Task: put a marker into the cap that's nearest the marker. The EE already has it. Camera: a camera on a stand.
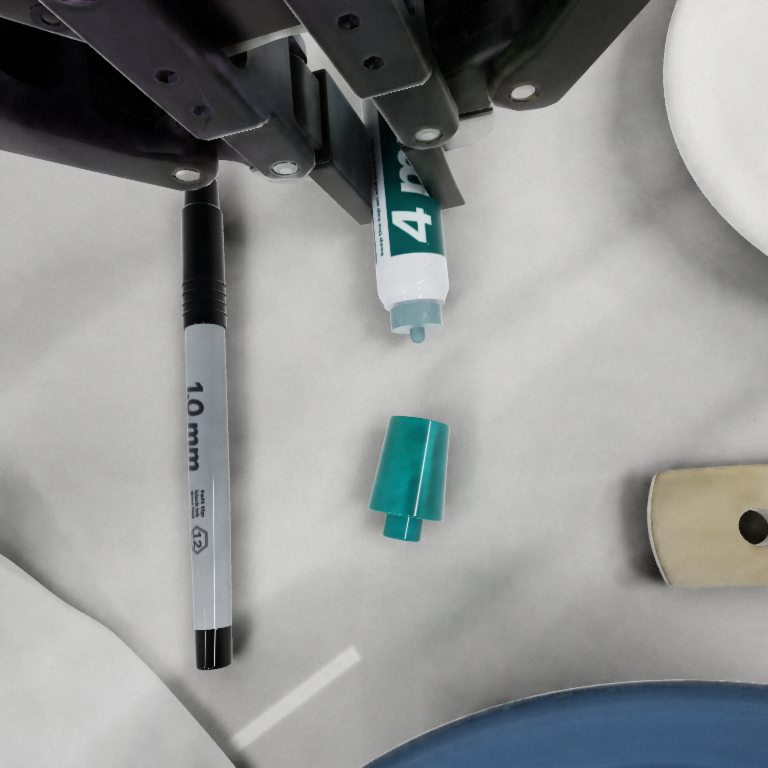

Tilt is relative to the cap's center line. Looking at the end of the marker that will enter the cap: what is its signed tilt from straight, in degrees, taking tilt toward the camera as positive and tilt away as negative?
-5°

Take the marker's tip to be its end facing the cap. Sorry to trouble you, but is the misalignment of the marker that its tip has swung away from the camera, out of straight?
Yes

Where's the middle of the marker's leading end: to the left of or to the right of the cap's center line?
left

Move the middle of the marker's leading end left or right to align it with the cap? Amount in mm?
right, 3.2 mm

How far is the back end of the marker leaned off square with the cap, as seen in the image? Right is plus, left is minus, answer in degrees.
-14°

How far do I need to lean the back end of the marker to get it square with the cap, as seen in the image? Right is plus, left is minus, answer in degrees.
14°

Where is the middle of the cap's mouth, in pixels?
(419, 421)

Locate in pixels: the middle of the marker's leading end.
(418, 343)

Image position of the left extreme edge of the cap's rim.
(392, 417)

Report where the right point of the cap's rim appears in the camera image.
(447, 426)

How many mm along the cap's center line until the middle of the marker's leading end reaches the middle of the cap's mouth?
18.4 mm

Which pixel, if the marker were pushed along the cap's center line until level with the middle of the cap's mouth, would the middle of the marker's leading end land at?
(406, 418)

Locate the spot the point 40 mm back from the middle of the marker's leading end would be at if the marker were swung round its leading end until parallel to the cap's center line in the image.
(443, 192)
